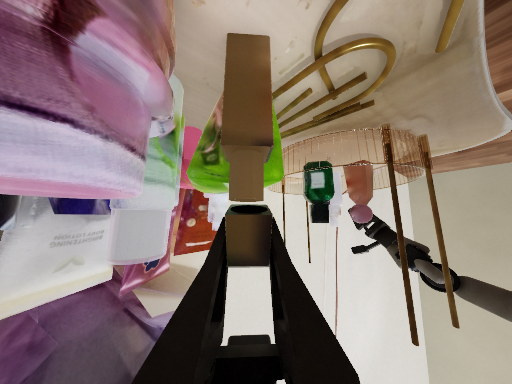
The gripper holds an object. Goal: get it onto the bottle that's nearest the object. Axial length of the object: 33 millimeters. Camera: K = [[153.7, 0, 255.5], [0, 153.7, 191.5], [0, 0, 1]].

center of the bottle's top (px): (246, 200)
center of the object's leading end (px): (249, 208)
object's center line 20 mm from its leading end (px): (248, 237)
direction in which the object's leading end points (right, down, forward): [0.02, -0.99, -0.11]
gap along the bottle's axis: 0.0052 m
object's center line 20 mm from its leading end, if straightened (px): (248, 240)
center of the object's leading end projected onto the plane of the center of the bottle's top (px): (249, 200)

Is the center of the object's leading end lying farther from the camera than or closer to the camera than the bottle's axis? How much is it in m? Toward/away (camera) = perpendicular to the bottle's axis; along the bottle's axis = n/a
Can't tell exactly from this view: somewhere between 0.0090 m closer and 0.0170 m farther. A closer look or another angle would help.

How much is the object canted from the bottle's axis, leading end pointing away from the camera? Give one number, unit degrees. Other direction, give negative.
-16
